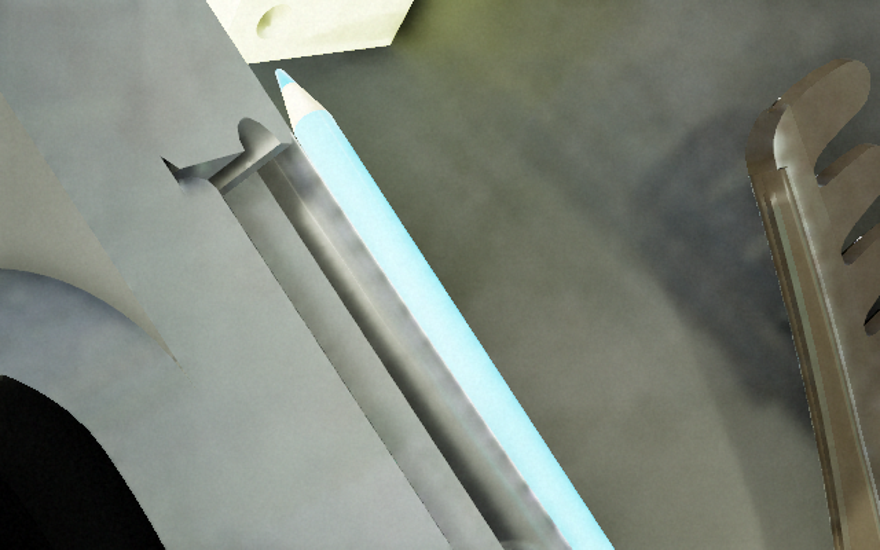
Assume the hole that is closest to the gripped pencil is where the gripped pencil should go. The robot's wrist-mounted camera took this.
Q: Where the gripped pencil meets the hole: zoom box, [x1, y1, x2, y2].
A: [150, 0, 420, 270]
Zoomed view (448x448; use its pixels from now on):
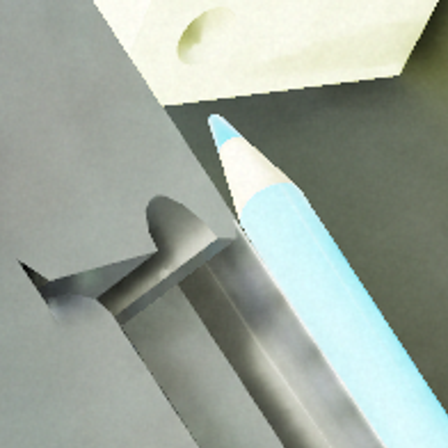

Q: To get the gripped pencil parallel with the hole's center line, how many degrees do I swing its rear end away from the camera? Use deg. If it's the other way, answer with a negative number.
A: 11

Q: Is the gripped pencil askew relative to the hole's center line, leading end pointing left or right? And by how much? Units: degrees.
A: 7 degrees right

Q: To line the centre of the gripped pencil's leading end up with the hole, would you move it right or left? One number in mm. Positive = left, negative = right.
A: -5.3

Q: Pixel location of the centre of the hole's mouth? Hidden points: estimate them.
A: (206, 36)

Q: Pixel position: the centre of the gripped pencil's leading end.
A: (213, 116)

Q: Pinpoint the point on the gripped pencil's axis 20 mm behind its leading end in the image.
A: (294, 244)

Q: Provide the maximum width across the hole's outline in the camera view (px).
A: 72

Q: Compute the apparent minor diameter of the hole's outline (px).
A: 41

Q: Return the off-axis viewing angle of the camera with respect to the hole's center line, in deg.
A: 56

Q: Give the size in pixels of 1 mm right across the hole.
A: 9.4

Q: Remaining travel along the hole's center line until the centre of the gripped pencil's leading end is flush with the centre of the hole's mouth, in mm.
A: 5.9 mm

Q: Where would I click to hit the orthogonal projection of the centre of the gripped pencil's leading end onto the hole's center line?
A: (239, 71)

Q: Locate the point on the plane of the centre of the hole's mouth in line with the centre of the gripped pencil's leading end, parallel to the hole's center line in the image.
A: (181, 81)

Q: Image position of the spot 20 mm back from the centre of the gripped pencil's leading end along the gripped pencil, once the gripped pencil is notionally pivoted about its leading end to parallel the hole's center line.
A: (326, 242)
